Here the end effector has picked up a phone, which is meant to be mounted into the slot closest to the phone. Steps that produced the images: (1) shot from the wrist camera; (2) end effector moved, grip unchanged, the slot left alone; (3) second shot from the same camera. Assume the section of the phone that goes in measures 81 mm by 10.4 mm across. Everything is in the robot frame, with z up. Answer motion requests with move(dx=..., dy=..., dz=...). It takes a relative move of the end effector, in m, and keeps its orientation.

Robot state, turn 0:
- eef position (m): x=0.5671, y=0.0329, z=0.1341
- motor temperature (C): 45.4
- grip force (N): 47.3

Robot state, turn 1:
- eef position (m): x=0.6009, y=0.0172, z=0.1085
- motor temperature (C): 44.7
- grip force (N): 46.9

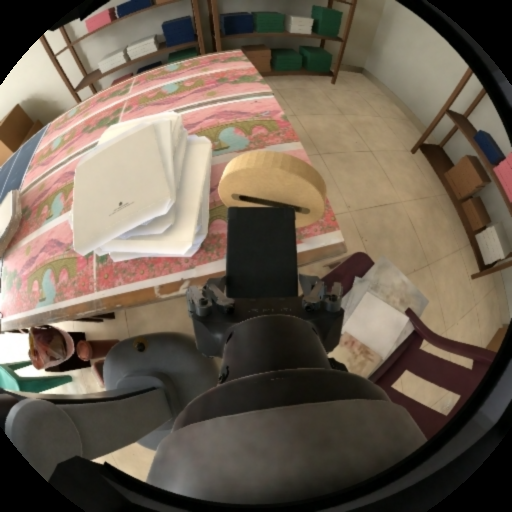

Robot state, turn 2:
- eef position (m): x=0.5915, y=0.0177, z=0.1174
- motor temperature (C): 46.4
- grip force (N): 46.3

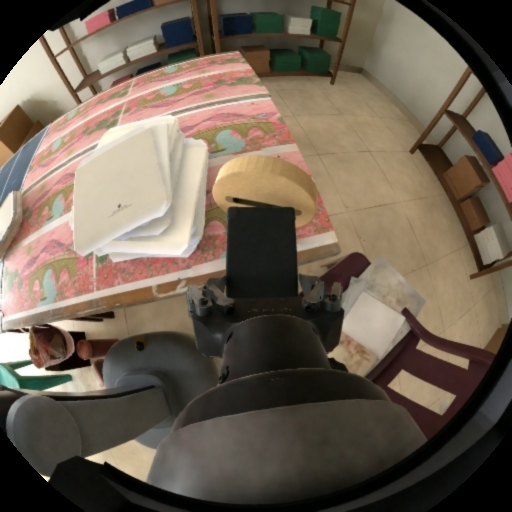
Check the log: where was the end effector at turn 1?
x=0.6009, y=0.0172, z=0.1085
